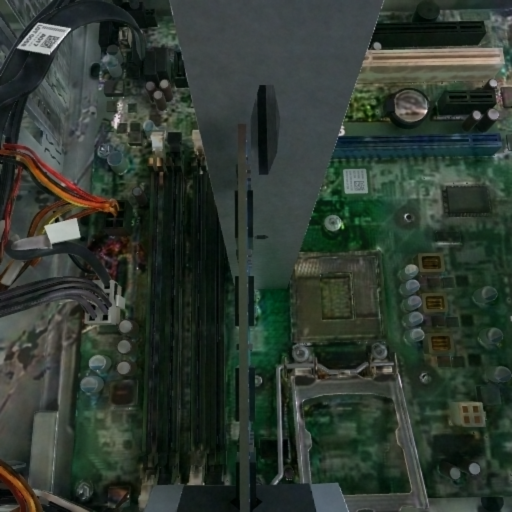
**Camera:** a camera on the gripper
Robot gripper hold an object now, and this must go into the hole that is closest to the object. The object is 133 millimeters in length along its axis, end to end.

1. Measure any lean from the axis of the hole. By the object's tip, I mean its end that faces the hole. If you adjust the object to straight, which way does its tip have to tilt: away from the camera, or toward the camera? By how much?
Away from the camera, 4 degrees
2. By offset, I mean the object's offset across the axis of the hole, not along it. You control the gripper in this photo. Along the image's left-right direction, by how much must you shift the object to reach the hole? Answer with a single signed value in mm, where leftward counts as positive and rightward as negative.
-4 mm
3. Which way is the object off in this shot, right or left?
It's off to the left.
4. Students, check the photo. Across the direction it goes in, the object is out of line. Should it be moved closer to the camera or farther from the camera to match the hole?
Closer
